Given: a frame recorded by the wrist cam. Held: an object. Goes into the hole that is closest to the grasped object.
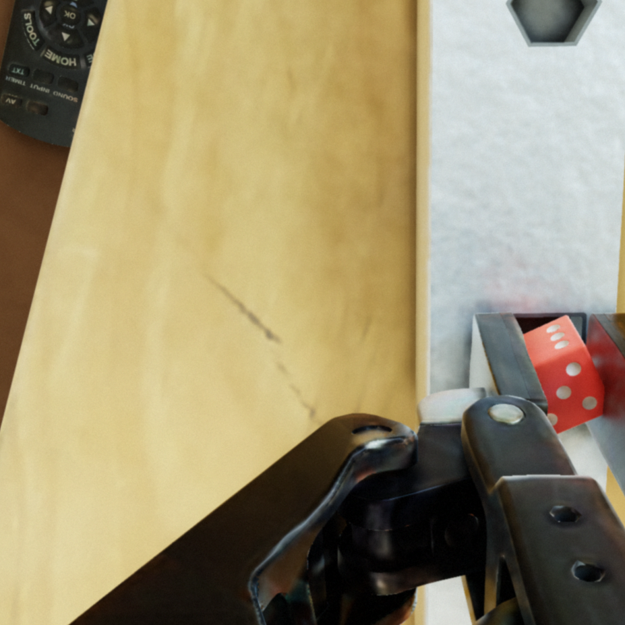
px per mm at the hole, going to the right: 5.2
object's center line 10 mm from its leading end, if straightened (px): (559, 376)
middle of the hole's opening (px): (540, 356)
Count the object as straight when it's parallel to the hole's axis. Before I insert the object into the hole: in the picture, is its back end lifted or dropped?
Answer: Dropped
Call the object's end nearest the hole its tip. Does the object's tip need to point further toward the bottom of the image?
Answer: Yes
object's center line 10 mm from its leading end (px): (556, 384)
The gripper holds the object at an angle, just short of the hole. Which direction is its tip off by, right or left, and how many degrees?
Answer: Right, 2 degrees
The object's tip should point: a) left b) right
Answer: a
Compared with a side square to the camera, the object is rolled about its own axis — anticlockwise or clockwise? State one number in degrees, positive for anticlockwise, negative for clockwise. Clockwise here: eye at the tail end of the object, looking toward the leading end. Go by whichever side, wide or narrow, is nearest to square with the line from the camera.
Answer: +1
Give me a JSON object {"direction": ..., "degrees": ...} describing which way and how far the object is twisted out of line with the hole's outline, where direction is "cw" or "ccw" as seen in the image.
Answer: {"direction": "ccw", "degrees": 27}
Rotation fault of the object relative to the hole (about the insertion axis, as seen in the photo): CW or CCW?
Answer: CCW
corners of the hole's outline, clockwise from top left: (501, 317), (582, 316), (578, 393), (499, 395)
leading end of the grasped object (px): (546, 360)
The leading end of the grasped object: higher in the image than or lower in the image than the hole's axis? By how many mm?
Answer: 0.0 mm
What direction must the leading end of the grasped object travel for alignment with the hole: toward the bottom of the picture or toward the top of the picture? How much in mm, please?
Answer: 0.0 mm
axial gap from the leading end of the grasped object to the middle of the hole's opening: 3.1 mm
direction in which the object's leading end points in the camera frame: [0.03, -0.38, 0.93]
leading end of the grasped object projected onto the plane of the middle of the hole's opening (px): (542, 356)
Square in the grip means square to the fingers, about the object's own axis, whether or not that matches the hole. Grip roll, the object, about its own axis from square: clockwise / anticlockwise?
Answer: anticlockwise
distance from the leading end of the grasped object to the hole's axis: 0.3 mm
